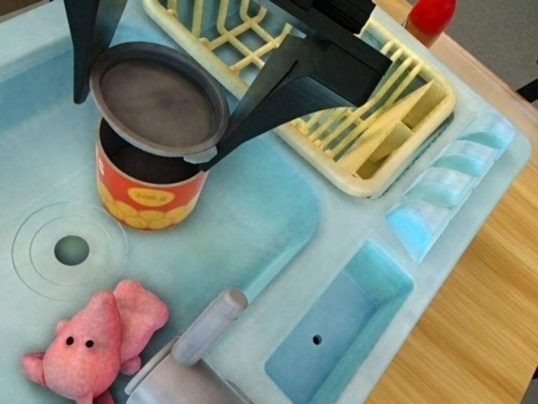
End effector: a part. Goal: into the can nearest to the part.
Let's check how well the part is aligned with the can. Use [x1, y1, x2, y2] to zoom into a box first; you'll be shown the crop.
[0, 0, 260, 260]
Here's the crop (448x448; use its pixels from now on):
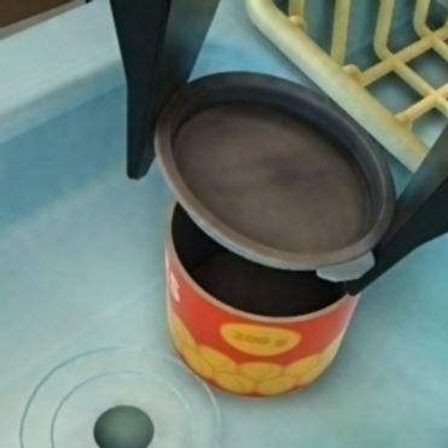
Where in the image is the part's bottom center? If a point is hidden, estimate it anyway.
(274, 183)
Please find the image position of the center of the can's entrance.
(273, 233)
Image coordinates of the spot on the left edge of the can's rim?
(173, 211)
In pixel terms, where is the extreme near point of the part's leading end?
(260, 264)
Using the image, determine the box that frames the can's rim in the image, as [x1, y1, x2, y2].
[171, 156, 368, 317]
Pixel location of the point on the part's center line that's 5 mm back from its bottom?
(280, 171)
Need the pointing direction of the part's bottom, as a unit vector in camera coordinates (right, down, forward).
[-0.46, 0.49, 0.73]
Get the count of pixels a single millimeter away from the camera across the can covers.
2.7
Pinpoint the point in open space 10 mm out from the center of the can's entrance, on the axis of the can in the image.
(277, 213)
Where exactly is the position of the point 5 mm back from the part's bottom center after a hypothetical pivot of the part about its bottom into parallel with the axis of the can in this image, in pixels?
(276, 171)
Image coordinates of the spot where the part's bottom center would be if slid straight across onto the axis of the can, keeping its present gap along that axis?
(284, 179)
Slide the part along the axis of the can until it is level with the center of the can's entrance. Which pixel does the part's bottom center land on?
(264, 236)
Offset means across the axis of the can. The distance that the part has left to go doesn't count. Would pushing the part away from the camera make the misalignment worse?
No
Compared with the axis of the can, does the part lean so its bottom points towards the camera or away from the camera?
Towards
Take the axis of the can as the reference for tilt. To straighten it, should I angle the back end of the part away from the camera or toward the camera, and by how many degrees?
Toward the camera, 5 degrees
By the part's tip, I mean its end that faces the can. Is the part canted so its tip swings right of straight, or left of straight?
Left
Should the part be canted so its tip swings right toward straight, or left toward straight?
Right
